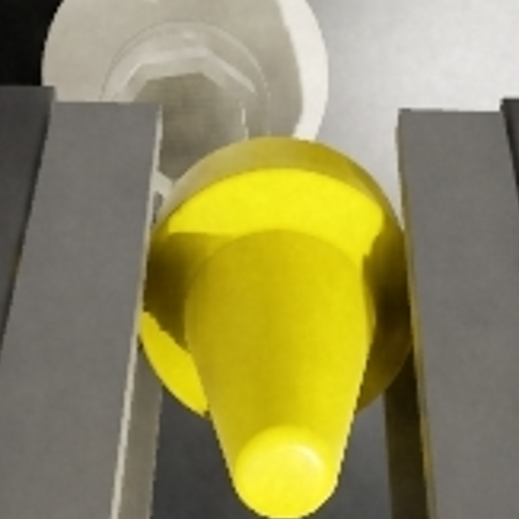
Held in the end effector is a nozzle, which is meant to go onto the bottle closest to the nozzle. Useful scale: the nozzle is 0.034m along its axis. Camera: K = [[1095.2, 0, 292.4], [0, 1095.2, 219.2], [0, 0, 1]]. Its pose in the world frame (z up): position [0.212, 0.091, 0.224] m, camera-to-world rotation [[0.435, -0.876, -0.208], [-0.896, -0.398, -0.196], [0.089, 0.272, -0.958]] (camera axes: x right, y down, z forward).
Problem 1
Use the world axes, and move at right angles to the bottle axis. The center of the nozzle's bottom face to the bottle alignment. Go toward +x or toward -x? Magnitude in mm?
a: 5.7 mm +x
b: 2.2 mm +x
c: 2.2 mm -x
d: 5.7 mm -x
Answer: b
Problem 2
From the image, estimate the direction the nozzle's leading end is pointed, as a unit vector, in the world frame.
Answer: [0.04, -0.05, -1.00]
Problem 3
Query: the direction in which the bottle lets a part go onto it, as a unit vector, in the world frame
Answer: [0.00, 0.00, -1.00]
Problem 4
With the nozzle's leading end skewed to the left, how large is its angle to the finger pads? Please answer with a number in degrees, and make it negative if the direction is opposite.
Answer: 1
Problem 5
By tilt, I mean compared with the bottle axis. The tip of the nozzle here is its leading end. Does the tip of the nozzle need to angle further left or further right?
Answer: Further left
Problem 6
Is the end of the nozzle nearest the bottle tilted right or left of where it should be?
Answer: right
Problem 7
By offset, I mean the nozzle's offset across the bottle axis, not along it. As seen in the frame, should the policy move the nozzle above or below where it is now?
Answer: Above
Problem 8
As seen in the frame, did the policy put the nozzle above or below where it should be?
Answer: Below
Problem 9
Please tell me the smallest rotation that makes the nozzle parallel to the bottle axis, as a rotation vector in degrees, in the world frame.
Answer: [3, 2, 0]
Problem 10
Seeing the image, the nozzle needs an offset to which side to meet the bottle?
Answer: The left
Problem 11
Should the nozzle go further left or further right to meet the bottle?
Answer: left
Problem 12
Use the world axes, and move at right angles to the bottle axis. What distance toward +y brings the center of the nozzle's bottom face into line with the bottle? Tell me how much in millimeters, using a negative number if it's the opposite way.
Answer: 9.1
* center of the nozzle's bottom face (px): [276, 257]
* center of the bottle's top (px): [184, 136]
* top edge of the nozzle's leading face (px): [276, 133]
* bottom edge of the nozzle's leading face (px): [277, 373]
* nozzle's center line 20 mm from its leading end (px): [280, 362]
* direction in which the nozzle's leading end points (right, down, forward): [-0.03, -0.29, 0.96]
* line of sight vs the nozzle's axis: 19 deg
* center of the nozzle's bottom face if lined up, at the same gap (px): [182, 185]
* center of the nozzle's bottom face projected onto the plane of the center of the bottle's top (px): [261, 196]
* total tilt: 4 deg
